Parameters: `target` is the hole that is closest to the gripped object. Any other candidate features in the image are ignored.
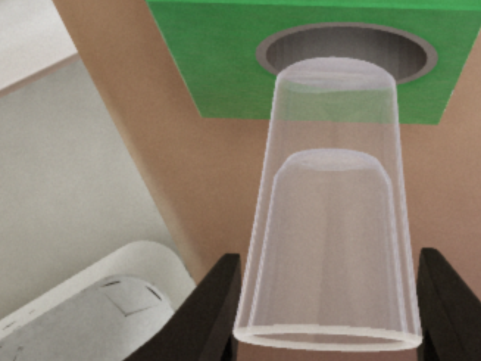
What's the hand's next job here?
Tilt the gripped object's back end 2.9° to the far side, pivoting on its leading end. Shift the gripped object 2.0 mm right and 7.6 mm to the near side. Then slide it straight in.
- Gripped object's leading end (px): (335, 80)
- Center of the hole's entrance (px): (346, 59)
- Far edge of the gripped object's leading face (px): (335, 101)
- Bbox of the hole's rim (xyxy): [266, 26, 427, 86]
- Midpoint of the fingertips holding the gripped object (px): (328, 276)
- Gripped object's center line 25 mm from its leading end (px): (332, 200)
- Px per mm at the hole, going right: 5.1
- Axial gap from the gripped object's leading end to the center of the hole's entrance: 1.6 mm
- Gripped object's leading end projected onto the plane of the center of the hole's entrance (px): (336, 72)
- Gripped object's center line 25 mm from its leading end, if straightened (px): (332, 201)
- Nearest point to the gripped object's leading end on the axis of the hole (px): (346, 66)
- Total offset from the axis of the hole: 7.8 mm
